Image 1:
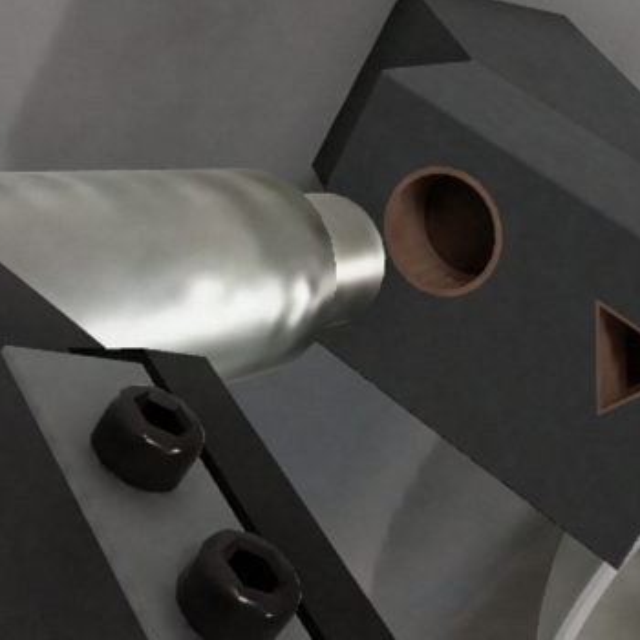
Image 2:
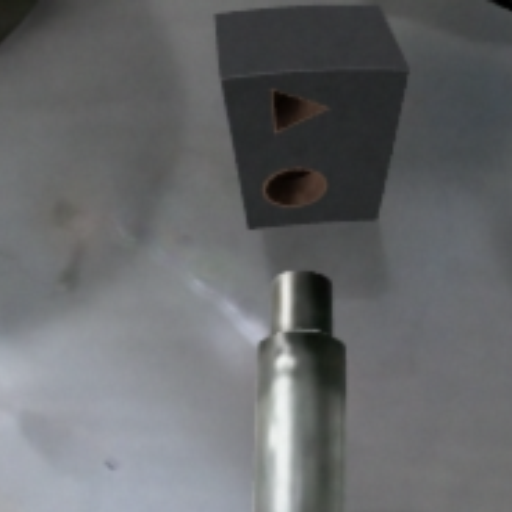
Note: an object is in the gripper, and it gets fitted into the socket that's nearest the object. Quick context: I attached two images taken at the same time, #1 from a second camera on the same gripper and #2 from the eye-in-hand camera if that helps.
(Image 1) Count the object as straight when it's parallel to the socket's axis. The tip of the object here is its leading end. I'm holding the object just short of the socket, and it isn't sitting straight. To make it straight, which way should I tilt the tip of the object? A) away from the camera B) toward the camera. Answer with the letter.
B

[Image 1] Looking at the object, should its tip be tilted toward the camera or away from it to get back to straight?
toward
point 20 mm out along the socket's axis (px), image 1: [376, 253]
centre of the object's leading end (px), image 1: [324, 259]
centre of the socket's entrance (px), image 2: [294, 188]

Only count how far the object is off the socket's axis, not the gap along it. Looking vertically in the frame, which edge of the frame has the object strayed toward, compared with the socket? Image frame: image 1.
The top edge

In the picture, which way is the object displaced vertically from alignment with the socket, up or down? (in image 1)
Up
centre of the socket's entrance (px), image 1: [441, 231]

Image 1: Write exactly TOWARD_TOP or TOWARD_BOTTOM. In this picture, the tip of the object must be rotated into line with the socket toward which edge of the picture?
TOWARD_TOP

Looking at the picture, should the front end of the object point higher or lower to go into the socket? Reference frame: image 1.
higher
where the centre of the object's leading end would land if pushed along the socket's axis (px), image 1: [447, 218]
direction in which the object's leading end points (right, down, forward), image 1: [0.45, 0.03, 0.89]
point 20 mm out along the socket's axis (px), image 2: [303, 239]

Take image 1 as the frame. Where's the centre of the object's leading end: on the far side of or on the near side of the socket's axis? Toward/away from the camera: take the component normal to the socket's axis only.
near side
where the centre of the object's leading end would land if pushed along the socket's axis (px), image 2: [287, 189]
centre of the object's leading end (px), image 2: [301, 285]
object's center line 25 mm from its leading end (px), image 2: [301, 370]
